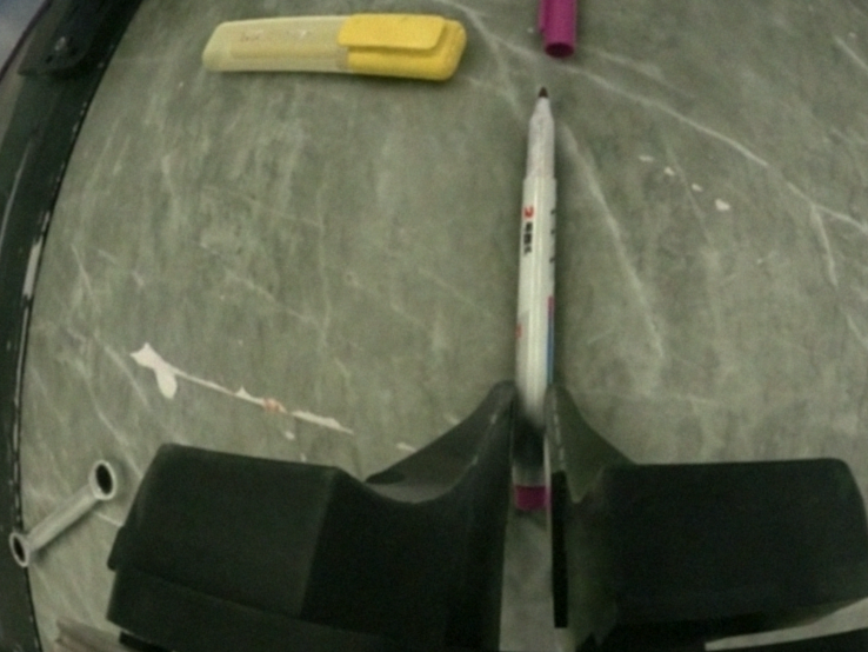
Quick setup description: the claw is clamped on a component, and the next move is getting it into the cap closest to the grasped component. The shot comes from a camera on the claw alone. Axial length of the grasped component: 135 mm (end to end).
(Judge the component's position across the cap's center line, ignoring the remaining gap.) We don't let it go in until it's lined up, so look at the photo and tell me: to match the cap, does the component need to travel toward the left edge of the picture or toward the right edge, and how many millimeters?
Toward the right edge, 4.9 mm

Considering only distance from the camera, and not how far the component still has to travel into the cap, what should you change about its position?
Move it farther from the camera

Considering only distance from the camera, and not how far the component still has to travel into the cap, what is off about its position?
It is too close to the camera
